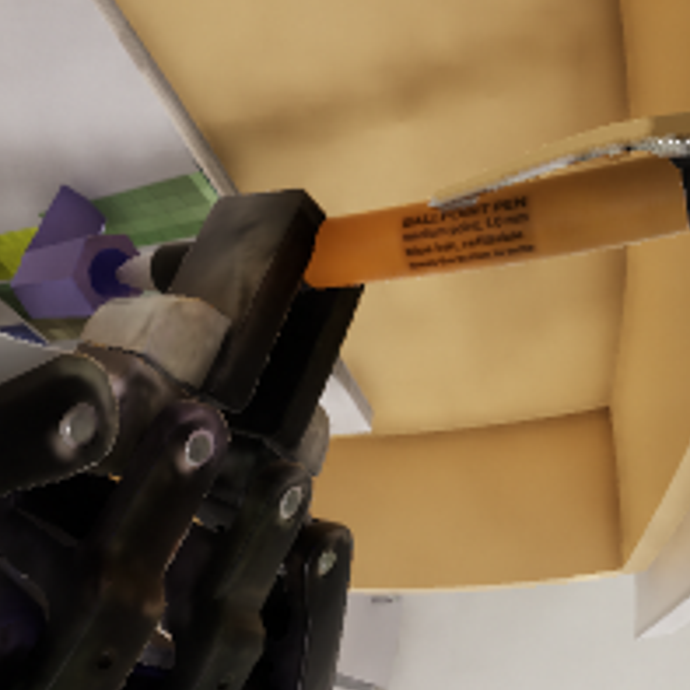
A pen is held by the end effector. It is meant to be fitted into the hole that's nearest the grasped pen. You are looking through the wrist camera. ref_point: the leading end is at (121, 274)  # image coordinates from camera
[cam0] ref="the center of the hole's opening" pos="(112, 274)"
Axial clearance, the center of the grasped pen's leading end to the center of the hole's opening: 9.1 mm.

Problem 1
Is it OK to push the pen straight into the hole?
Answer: Not yet. Tilt the pen's back end 2° toward the top of the picture and 7° to the near side, pivoting on its leading end. Move the pen 2.8 mm to the far side. Then guide it straight in.
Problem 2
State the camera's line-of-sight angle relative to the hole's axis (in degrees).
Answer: 30°
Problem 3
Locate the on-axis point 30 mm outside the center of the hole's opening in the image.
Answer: (184, 262)
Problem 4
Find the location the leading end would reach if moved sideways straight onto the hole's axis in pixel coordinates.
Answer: (131, 271)
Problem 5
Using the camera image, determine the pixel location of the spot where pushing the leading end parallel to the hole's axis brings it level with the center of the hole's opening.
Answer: (102, 277)
